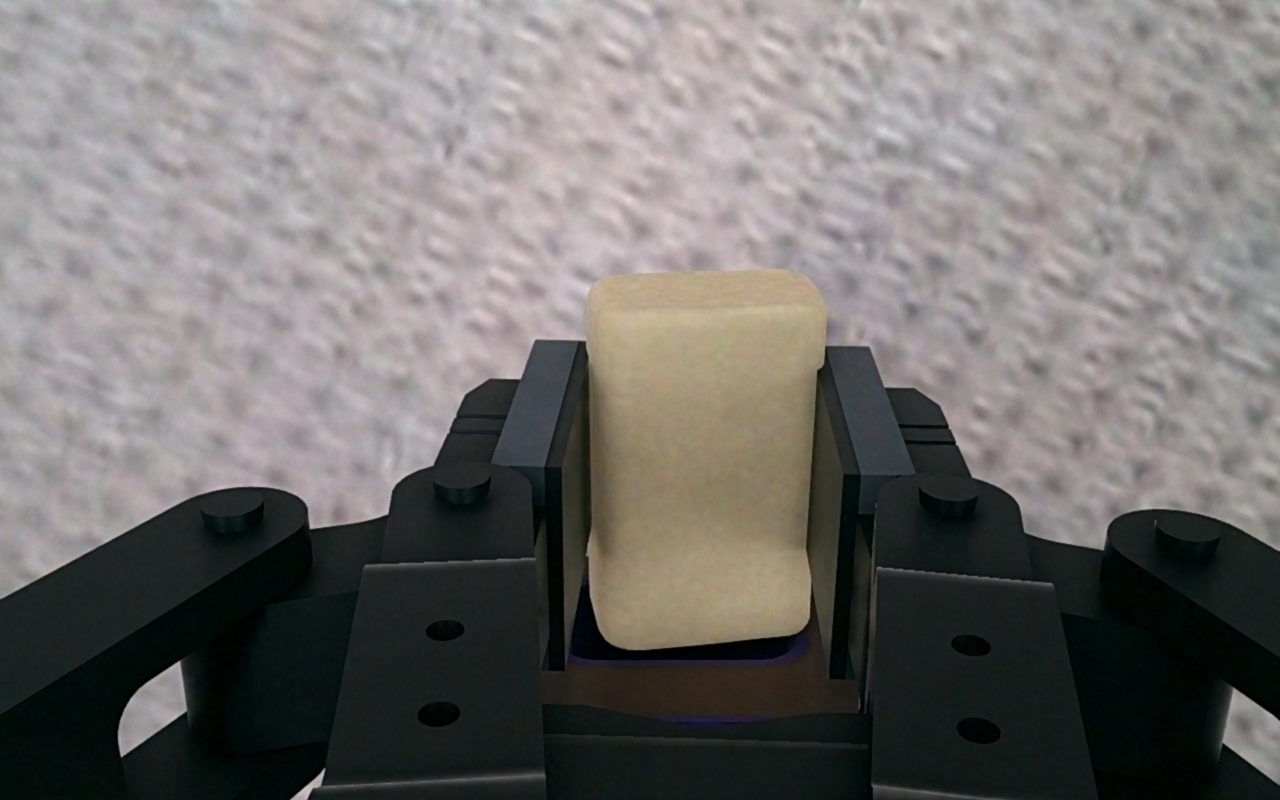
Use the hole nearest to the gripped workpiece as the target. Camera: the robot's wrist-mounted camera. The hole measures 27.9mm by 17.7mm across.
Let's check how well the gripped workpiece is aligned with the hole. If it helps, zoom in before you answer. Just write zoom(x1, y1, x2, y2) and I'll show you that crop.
zoom(420, 140, 1060, 780)
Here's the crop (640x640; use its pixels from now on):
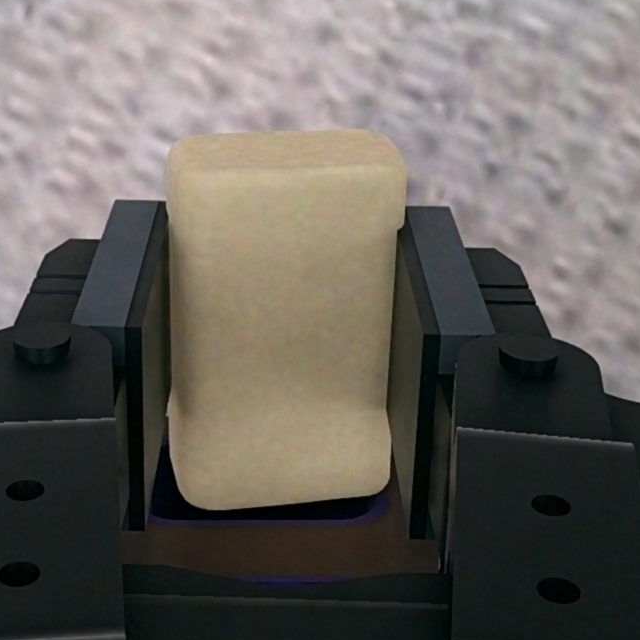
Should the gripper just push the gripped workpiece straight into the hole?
No. Twist the gripped workpiece 11° clockwise, as seen from its rear end. Move the gripped workpiece 2.3 mm to the left. Then guide it straight in.
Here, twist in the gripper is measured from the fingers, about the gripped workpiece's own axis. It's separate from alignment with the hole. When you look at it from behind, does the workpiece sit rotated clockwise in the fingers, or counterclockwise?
counterclockwise
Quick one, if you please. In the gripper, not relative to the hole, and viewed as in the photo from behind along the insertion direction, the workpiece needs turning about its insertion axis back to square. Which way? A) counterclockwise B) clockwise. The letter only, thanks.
B
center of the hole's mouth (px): [258, 479]
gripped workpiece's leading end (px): [277, 474]
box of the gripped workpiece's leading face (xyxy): [171, 436, 387, 516]
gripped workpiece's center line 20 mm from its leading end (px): [281, 326]
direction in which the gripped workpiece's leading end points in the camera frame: [-0.01, 0.92, 0.40]
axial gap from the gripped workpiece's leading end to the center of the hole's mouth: 0.8 mm
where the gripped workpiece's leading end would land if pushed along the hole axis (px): [277, 480]
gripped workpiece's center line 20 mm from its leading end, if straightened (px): [278, 325]
